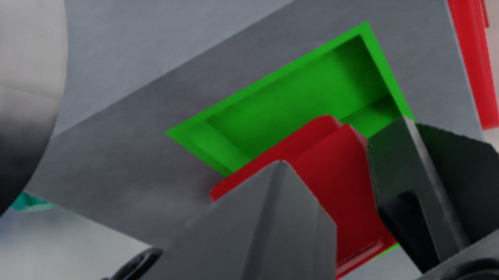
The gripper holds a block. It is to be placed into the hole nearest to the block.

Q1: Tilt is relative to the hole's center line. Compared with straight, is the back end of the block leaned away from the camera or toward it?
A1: Away from the camera
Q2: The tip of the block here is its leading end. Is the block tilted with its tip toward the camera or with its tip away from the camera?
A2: It's tilted 15° with its tip toward the camera.
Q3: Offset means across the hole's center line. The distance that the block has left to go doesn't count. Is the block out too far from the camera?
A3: No
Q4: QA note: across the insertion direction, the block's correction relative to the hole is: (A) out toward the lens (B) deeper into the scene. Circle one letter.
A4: B
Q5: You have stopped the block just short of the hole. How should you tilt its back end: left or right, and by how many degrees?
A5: Left, 9°
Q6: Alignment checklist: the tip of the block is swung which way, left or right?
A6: left
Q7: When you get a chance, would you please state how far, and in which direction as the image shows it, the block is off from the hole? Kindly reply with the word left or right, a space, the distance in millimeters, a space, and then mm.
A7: left 6 mm
